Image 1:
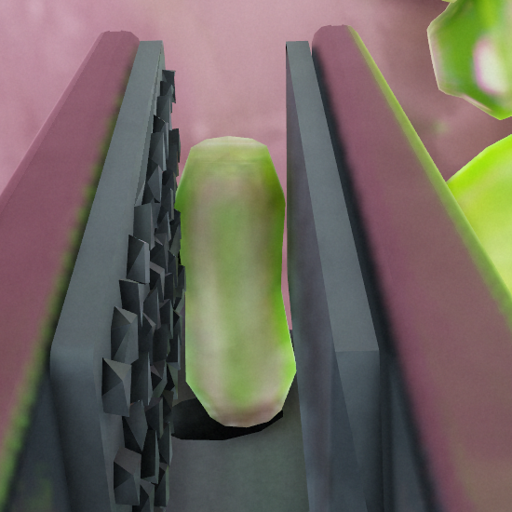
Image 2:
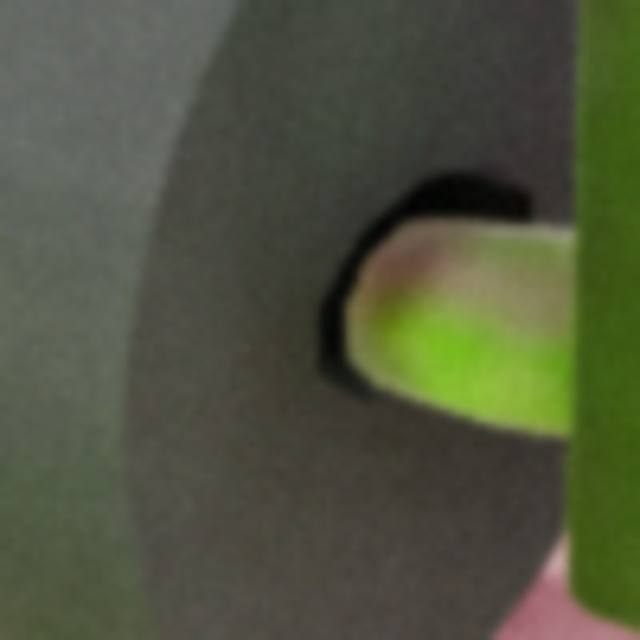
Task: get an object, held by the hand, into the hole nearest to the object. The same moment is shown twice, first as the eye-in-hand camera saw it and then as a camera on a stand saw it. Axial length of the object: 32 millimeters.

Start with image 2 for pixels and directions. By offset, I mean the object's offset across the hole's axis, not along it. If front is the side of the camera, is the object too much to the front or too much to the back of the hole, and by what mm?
Too much to the front, 2.8 mm.

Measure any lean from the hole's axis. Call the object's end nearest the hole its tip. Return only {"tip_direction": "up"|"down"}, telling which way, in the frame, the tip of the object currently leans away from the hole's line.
{"tip_direction": "down"}

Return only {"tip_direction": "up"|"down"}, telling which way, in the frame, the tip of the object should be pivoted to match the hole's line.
{"tip_direction": "up"}

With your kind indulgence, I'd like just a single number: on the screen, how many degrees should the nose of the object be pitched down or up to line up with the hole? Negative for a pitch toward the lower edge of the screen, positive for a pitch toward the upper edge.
+5°

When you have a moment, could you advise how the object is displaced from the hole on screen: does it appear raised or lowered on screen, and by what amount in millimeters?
Lowered, 0.9 mm

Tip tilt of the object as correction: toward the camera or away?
As correction, the tip should be tilted 3° toward the camera.
